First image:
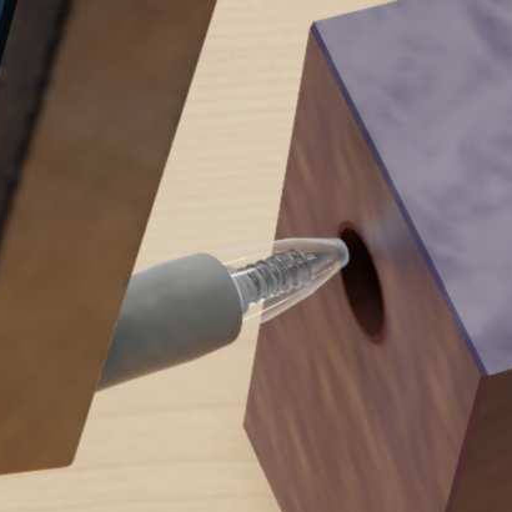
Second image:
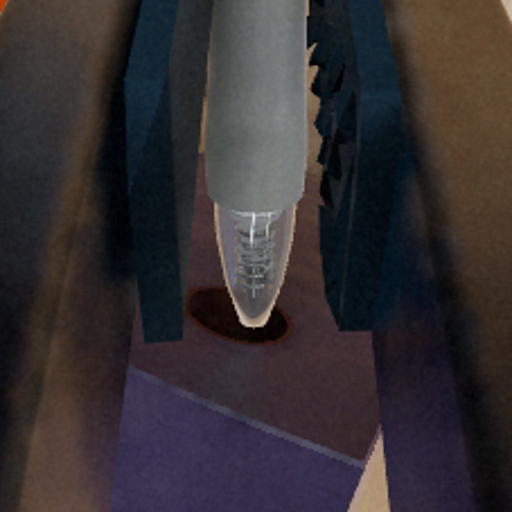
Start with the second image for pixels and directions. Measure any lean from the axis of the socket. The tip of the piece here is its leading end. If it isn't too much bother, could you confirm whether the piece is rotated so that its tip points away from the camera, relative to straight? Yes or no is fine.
Yes
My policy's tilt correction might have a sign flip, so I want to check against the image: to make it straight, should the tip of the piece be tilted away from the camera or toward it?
The tip should be tilted toward the camera.
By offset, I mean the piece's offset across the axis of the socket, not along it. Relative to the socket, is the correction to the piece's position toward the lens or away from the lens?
Away from the lens
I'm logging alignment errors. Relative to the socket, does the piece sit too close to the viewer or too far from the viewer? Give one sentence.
It sits too close to the viewer.
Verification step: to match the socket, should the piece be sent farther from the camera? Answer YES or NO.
YES
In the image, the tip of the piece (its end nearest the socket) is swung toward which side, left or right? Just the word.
right
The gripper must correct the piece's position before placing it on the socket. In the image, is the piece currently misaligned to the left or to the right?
To the right
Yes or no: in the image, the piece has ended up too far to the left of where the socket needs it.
No
